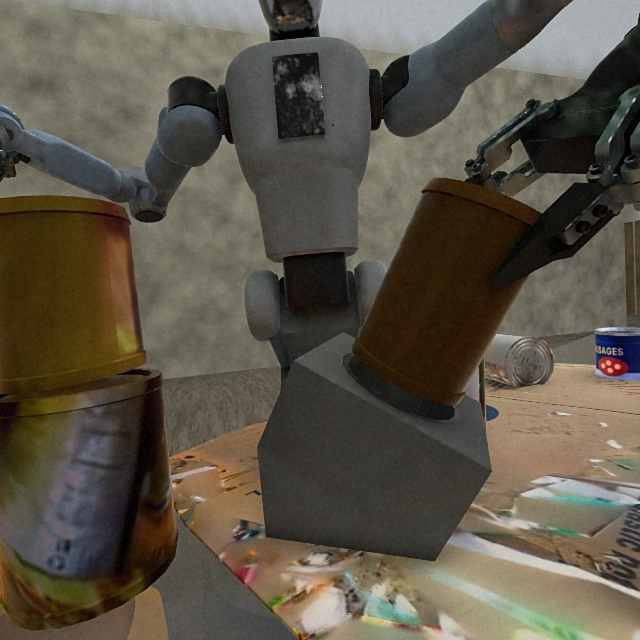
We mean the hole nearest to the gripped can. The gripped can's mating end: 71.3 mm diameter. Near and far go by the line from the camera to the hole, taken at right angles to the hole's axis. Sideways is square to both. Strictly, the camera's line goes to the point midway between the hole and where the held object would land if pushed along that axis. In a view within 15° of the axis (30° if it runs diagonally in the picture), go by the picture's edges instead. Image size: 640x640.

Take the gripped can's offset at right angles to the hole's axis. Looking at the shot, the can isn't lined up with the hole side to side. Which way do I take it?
Right
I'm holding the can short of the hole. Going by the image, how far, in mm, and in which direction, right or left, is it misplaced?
1.5 mm, left
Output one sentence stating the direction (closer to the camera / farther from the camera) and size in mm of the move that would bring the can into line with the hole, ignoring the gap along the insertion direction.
Move it 9.1 mm farther from the camera.
